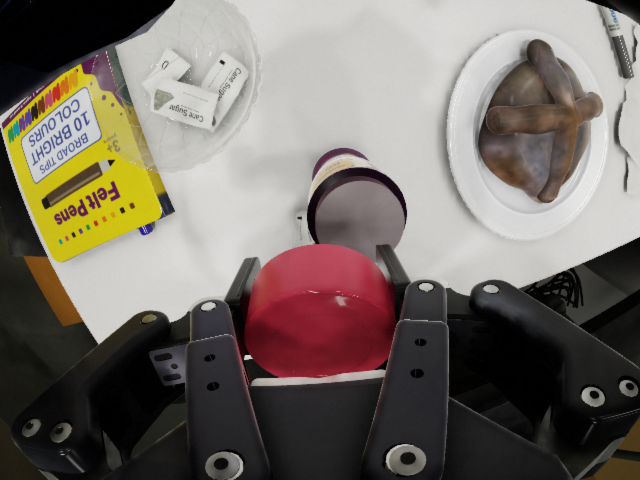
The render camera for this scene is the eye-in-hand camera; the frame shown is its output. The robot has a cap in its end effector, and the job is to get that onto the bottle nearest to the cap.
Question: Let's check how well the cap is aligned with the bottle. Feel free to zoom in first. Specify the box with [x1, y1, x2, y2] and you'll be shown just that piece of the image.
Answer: [180, 120, 500, 440]
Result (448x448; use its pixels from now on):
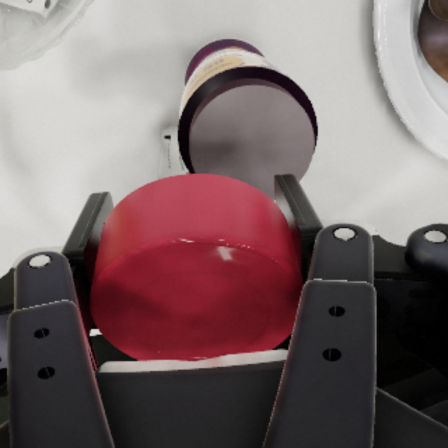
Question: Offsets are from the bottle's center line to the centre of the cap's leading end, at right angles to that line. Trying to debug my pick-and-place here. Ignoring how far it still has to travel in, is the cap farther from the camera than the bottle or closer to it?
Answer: Farther
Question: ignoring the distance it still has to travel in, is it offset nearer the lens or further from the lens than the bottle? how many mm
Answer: further from the lens, 10 mm
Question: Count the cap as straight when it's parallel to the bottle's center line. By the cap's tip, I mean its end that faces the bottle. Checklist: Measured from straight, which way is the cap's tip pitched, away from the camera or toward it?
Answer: The tip is pitched 11° toward the camera.
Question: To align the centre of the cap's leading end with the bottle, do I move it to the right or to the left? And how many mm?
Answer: Right, 21 mm
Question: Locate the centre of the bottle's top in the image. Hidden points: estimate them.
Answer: (252, 147)
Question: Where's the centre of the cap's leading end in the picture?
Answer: (196, 251)
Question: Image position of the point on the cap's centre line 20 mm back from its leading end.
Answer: (197, 312)
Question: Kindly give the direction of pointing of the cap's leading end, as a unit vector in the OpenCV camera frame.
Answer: [-0.02, -0.55, 0.83]
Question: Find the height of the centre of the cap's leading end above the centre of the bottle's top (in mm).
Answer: 41 mm
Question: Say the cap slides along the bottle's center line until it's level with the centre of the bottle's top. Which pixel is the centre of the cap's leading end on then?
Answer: (195, 185)
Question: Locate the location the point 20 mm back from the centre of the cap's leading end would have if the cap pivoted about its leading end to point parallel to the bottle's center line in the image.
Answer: (196, 300)
